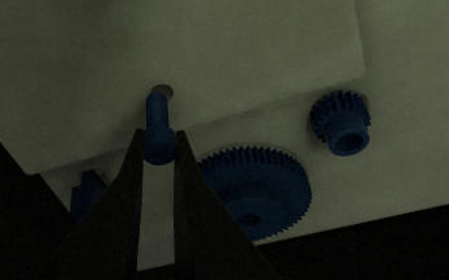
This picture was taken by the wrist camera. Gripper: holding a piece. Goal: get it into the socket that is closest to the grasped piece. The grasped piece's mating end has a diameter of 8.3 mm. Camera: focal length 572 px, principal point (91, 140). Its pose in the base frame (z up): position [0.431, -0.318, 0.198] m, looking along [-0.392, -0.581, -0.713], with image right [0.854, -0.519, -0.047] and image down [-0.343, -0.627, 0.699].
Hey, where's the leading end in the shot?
(156, 100)
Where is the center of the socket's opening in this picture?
(161, 93)
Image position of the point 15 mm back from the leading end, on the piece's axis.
(158, 127)
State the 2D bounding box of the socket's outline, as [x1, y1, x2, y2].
[150, 84, 173, 102]
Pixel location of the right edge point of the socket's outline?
(173, 92)
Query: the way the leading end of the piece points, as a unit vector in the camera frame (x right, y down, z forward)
[0.05, -0.71, 0.71]
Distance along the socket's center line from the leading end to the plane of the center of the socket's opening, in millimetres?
10.1 mm
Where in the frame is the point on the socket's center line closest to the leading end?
(162, 110)
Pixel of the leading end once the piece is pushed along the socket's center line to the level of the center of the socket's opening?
(155, 83)
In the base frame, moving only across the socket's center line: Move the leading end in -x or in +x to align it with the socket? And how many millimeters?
-x, 0.1 mm
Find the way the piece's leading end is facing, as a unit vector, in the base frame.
[0.00, 0.01, -1.00]
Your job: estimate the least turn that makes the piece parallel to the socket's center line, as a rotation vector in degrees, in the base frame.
[-1, 0, 0]
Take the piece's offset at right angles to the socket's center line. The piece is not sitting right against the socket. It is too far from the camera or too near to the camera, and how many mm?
Too near to the camera, by 5.1 mm.
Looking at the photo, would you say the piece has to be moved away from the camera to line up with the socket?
Yes
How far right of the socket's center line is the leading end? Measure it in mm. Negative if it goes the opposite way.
-2.2
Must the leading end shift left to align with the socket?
no
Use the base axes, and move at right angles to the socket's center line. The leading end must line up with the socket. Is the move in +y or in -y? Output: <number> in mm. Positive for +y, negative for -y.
-5.5
